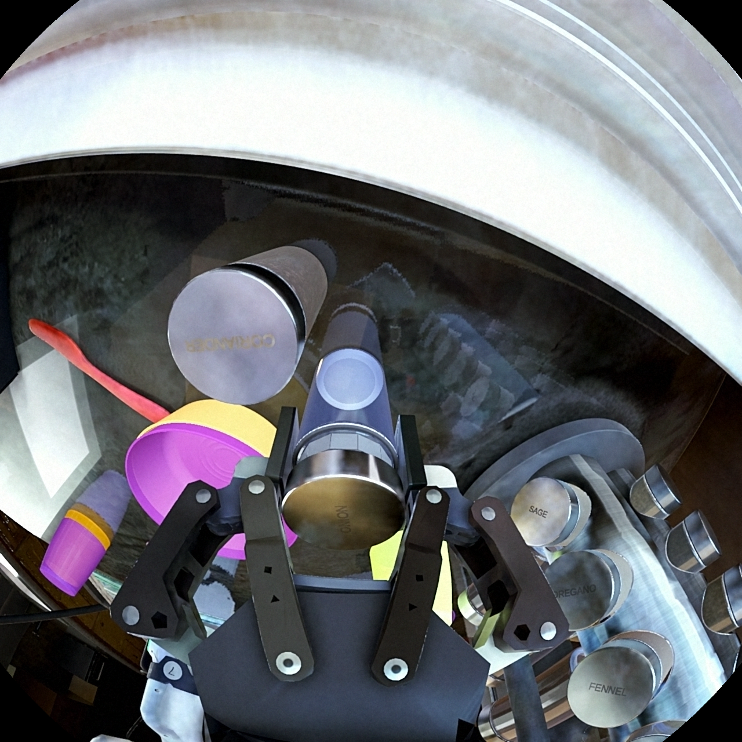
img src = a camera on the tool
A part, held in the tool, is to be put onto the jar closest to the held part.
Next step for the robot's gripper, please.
It's lined up and straight, so guide it straight on.
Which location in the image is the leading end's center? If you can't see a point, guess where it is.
[344, 492]
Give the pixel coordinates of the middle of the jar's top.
[344, 485]
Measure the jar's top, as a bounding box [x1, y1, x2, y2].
[295, 448, 393, 515]
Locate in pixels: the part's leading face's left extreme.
[286, 488]
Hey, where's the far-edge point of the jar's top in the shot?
[343, 515]
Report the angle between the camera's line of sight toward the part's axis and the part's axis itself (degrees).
48.3
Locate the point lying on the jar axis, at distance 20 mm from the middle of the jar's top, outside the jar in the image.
[342, 526]
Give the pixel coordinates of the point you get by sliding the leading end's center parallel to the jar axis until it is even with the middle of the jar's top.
[344, 485]
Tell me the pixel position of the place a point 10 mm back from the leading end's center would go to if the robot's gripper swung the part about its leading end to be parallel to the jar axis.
[343, 513]
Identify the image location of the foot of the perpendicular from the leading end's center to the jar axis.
[344, 492]
